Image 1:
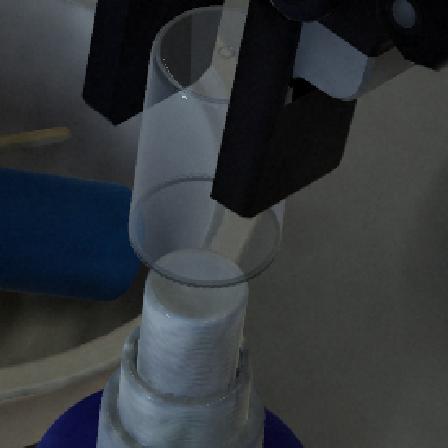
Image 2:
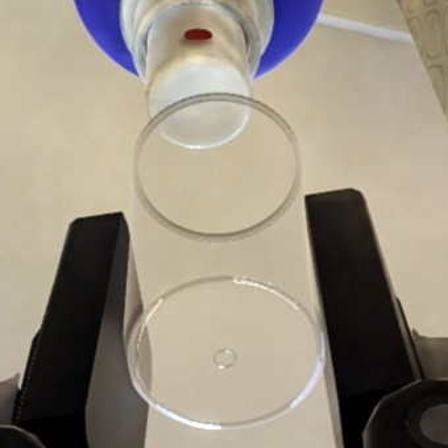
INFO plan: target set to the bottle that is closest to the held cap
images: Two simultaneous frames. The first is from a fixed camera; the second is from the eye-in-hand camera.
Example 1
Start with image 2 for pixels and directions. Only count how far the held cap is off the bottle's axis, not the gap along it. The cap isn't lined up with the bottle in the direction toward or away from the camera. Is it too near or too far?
Too far

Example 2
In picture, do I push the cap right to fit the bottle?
No
